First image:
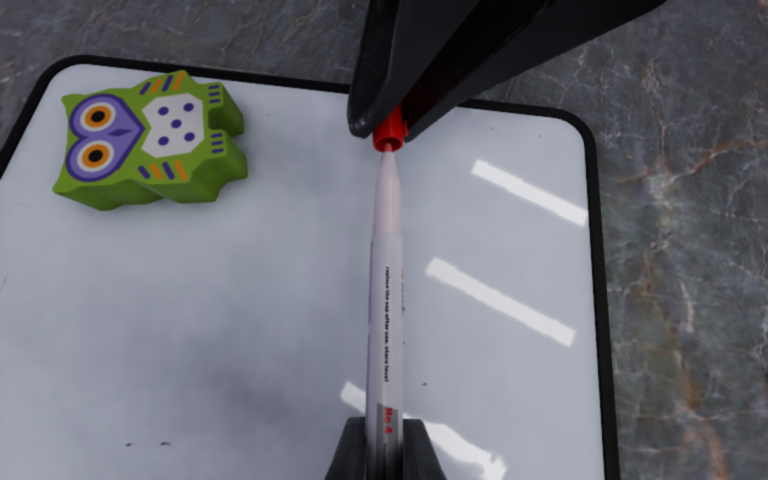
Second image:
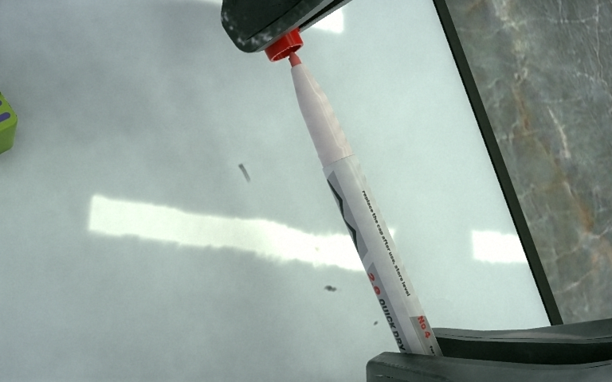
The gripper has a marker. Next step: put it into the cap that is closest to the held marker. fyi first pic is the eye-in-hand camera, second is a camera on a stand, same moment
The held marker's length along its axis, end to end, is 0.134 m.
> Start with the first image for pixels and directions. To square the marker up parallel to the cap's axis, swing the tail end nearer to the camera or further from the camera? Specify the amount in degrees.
1 degree further
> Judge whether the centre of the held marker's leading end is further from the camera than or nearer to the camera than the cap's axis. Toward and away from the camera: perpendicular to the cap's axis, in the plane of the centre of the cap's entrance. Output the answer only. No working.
nearer
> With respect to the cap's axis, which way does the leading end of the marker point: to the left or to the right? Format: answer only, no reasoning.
right
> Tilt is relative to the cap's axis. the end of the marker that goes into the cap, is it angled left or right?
right
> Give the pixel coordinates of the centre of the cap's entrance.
(388, 144)
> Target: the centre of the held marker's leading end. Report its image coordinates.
(388, 143)
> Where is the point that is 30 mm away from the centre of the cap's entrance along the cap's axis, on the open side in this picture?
(394, 228)
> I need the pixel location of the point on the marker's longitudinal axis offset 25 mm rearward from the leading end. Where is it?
(387, 213)
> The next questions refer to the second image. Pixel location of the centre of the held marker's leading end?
(291, 52)
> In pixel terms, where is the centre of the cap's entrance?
(286, 52)
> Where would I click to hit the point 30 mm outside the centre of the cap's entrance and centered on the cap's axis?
(336, 149)
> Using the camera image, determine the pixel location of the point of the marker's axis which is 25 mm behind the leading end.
(327, 135)
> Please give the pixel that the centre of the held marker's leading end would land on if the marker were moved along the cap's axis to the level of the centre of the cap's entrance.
(289, 49)
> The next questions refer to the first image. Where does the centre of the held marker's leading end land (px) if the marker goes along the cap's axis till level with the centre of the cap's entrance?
(388, 141)
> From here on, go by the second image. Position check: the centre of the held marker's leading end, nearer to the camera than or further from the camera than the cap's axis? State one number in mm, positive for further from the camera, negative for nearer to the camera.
-2
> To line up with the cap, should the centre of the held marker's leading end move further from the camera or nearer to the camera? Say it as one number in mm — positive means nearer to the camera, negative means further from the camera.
-2
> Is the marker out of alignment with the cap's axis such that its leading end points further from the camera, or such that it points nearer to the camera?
further
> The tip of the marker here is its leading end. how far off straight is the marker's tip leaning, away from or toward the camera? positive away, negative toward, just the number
+3°
